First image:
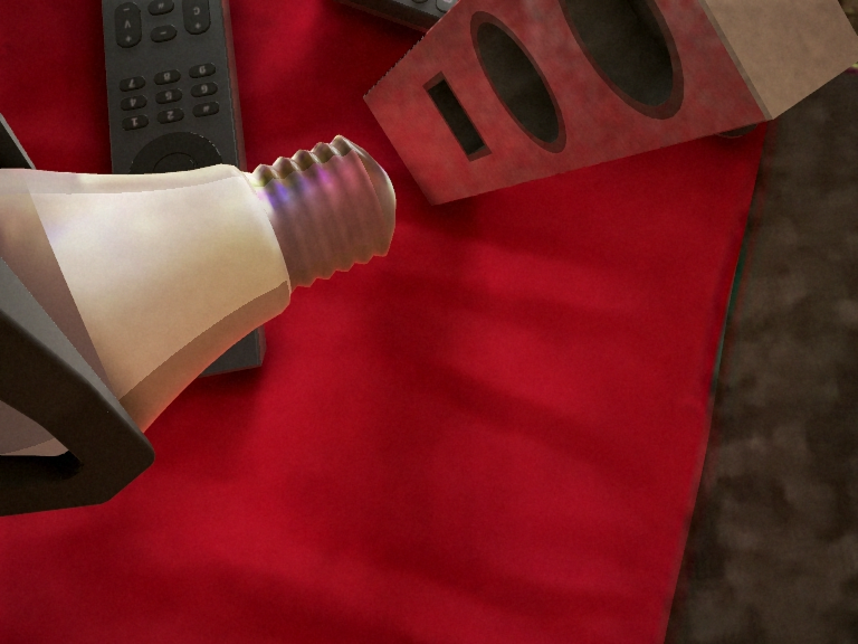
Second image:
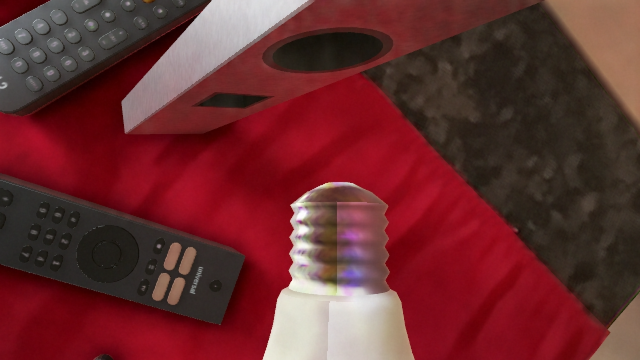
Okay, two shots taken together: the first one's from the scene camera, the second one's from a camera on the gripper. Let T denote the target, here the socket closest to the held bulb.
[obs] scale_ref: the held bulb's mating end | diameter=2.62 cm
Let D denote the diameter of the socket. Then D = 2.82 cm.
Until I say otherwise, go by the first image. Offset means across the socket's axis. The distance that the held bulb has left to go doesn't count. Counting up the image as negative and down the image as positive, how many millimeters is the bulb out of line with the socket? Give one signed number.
+3 mm
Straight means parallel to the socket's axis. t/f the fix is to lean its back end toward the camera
false
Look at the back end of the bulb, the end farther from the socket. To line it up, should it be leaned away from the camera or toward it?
Away
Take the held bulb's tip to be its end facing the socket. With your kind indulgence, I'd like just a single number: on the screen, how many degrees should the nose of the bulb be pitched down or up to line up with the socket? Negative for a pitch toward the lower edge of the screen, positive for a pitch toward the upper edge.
+11°
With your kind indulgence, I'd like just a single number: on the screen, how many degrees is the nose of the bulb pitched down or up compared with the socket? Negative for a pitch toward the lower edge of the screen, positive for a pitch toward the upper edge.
-11°
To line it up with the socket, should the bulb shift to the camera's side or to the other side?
the camera's side
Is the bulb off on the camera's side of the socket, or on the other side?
the other side
